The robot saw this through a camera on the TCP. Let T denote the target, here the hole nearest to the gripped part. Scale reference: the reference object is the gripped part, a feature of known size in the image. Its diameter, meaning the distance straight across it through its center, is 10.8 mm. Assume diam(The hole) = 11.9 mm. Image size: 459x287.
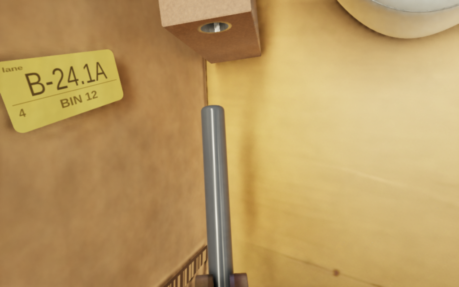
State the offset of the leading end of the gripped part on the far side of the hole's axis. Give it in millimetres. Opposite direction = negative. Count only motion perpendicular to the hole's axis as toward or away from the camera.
7

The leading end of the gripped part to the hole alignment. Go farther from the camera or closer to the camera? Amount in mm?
closer, 7 mm

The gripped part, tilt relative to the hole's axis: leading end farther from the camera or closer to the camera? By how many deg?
farther, 11 degrees

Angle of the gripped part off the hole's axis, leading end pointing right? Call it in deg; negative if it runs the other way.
3

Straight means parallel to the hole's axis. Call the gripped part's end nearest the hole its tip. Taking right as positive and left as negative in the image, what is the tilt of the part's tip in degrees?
3°

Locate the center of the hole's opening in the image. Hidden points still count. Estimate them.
[214, 27]

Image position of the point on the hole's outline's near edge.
[214, 22]

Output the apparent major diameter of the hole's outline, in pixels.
28 px

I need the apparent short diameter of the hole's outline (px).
9 px

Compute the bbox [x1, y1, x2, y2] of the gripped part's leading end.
[200, 104, 224, 109]

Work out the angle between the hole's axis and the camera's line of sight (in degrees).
72 degrees

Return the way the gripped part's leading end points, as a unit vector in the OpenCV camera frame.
[-0.06, -0.99, 0.10]

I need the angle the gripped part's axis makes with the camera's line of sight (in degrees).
76 degrees

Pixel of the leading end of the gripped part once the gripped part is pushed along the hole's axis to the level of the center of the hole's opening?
[204, 33]
